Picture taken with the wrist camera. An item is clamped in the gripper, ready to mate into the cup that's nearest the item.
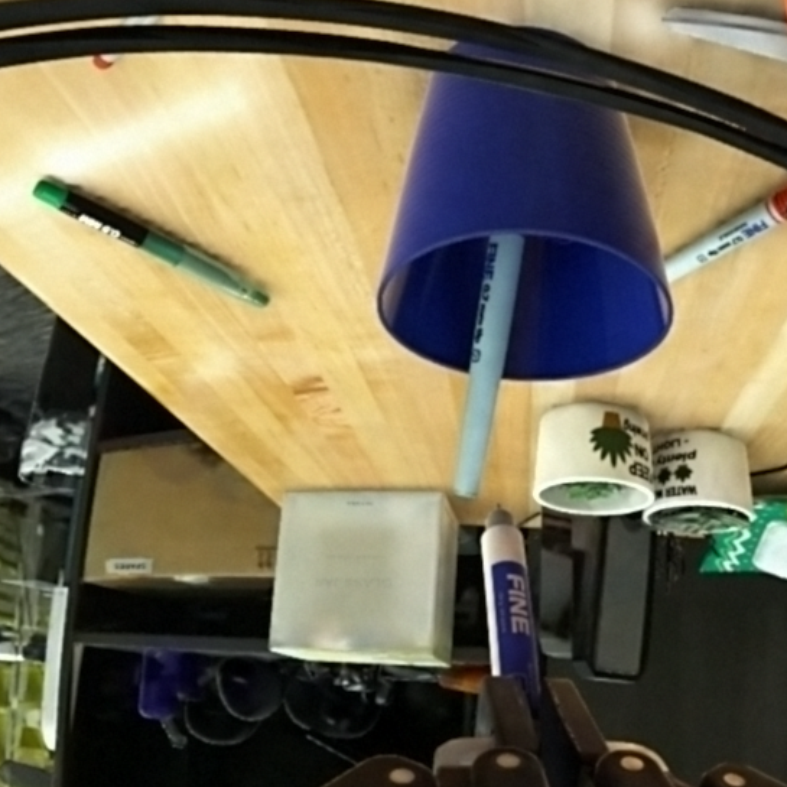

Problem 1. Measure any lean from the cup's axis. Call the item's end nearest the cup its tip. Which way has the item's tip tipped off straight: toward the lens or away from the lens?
Away from the lens, by 32°.
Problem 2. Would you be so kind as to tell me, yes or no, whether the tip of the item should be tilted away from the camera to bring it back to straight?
No
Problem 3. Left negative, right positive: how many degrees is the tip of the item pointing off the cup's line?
-6°
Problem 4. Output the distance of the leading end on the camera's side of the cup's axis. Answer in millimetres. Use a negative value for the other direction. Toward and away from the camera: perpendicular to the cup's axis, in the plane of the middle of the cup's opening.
-32
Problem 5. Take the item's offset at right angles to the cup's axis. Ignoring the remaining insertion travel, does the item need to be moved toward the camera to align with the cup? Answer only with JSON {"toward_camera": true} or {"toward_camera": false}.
{"toward_camera": true}
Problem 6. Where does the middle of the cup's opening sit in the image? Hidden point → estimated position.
(524, 318)
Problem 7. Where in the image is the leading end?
(498, 503)
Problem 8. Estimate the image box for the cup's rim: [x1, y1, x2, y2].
[381, 235, 668, 379]
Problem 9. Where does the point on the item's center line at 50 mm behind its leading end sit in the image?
(511, 637)
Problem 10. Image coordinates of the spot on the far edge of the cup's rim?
(522, 379)
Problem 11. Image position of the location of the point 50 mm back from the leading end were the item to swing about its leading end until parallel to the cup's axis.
(489, 672)
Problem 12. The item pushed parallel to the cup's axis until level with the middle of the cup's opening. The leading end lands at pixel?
(502, 369)
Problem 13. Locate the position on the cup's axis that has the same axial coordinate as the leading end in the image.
(522, 469)
